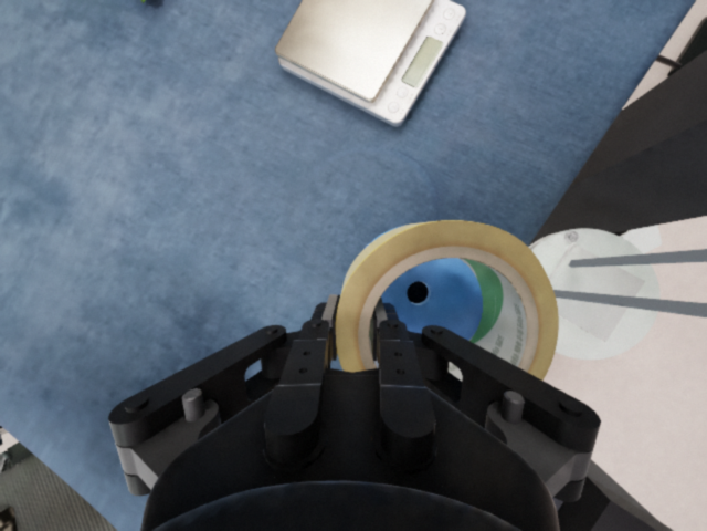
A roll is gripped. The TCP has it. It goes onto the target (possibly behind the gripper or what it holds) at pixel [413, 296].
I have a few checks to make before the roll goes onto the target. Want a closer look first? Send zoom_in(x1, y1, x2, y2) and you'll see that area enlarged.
zoom_in(280, 130, 560, 410)
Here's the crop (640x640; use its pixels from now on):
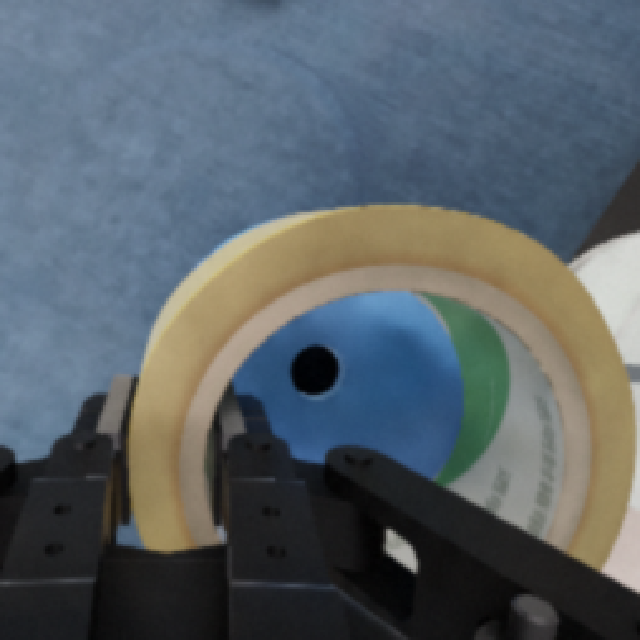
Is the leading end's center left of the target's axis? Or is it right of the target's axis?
Right
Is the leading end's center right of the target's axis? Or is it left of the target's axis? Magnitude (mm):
3.5 mm right
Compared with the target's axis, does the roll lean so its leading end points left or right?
Left
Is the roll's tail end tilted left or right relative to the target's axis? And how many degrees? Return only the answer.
7° right
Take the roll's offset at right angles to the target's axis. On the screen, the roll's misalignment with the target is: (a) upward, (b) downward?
(b) downward
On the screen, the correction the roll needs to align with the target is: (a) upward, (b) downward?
(a) upward
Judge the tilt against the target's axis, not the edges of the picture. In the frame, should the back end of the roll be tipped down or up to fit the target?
up
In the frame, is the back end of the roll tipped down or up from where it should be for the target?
down
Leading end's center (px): (327, 399)
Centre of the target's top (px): (306, 378)
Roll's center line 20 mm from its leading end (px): (346, 422)
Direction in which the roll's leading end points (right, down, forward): [0.02, -0.15, 0.99]
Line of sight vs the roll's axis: 22°
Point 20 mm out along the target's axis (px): (312, 383)
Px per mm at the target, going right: 3.0
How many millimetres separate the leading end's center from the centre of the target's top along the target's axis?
Hard to tell when looking along the axis: roughly 19 to 41 mm. A side view would help.
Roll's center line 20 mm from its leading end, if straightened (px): (337, 408)
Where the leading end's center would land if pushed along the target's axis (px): (317, 390)
